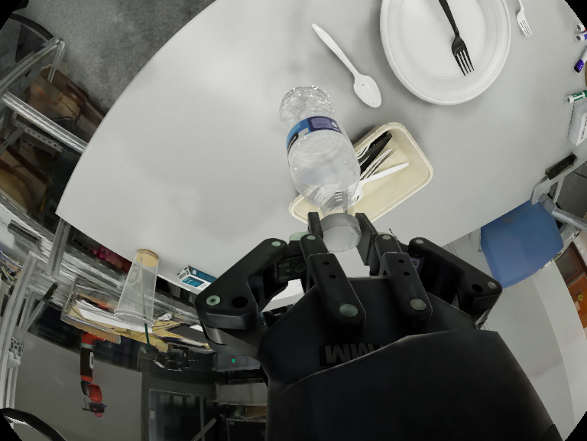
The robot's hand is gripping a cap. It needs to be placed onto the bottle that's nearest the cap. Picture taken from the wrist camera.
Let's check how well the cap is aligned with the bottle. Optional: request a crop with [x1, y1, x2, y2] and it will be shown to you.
[280, 170, 380, 270]
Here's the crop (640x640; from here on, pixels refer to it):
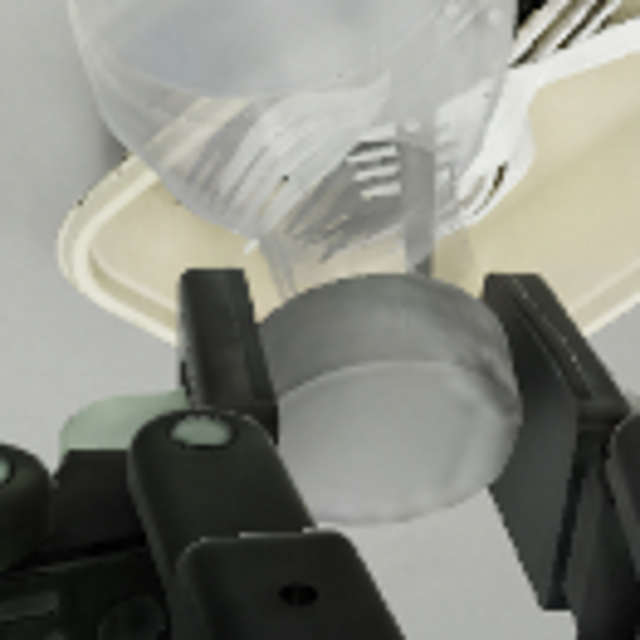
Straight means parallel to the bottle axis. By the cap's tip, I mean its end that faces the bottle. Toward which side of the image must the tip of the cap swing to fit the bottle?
Left
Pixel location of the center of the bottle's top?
(375, 272)
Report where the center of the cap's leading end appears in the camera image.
(370, 361)
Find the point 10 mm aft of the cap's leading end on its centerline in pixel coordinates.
(381, 436)
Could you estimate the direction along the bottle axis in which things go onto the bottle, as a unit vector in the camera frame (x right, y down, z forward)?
[-0.10, -0.76, 0.65]
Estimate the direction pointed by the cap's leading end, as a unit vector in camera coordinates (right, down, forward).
[0.00, -0.76, 0.65]
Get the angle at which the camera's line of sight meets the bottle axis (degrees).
50
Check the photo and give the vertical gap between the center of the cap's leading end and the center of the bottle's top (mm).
15
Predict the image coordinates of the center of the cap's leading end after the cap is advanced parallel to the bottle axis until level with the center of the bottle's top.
(343, 261)
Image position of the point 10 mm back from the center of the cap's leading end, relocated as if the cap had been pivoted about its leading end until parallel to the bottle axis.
(390, 436)
